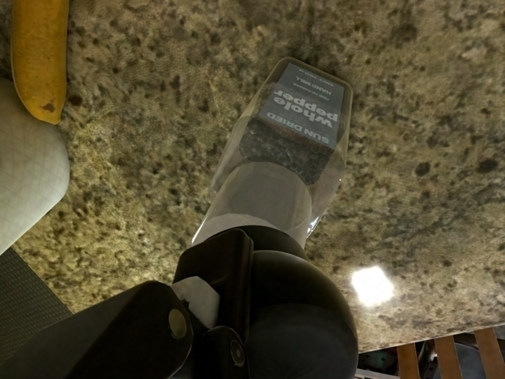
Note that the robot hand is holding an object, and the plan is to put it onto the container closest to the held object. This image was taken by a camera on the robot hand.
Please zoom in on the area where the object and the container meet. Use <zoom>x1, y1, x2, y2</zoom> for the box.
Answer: <zoom>90, 89, 380, 379</zoom>
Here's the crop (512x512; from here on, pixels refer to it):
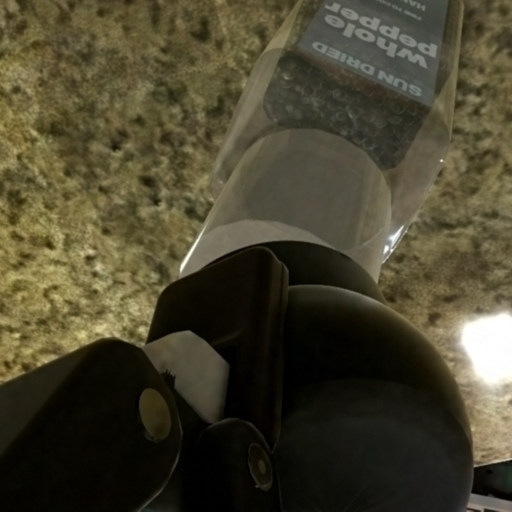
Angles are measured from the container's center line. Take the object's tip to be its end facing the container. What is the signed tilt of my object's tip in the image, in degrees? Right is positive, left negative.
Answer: -22°
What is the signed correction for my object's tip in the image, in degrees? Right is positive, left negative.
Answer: 22°
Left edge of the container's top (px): (178, 267)
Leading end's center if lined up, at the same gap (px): (254, 347)
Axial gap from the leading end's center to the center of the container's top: 14.0 mm
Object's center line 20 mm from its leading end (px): (296, 416)
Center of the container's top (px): (271, 302)
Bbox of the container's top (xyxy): [177, 219, 369, 375]
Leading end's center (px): (273, 347)
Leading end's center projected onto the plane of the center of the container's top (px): (289, 302)
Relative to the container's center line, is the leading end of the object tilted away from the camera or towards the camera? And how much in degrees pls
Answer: 15° away
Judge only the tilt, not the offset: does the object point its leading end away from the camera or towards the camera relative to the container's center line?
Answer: Away
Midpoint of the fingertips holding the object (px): (300, 367)
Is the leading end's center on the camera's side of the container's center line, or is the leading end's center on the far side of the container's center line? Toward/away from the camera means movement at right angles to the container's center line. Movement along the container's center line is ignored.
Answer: Camera's side
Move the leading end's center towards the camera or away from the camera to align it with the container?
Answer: Away
